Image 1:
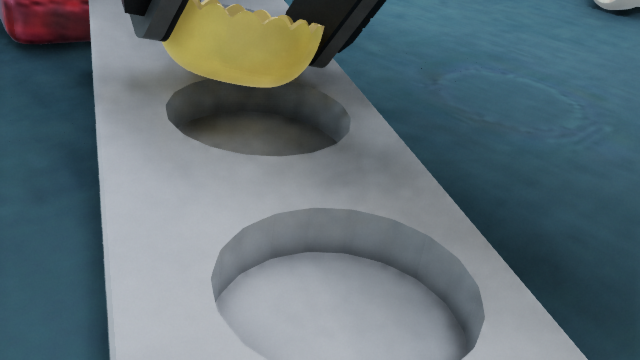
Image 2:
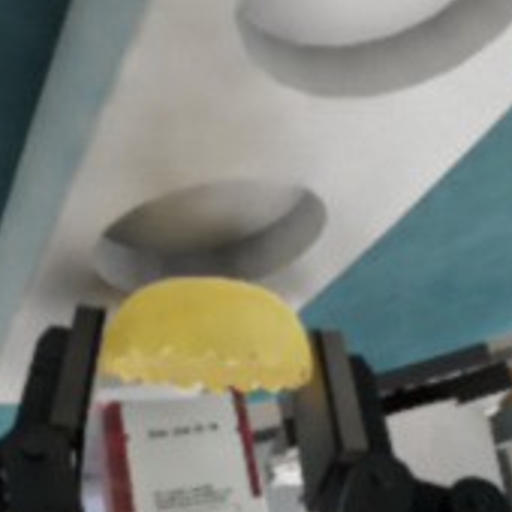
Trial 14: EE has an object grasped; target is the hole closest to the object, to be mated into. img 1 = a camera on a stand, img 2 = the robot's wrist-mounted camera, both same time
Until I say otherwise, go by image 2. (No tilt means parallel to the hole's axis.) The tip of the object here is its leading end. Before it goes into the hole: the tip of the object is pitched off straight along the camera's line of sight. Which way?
Toward the lens
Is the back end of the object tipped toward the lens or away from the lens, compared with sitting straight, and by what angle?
Away from the lens, 7°
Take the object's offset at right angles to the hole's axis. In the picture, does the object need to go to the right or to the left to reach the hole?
It needs to go to the right.
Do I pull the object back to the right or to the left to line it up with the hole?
right
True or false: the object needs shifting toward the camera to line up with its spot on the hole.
True
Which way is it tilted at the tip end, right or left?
right
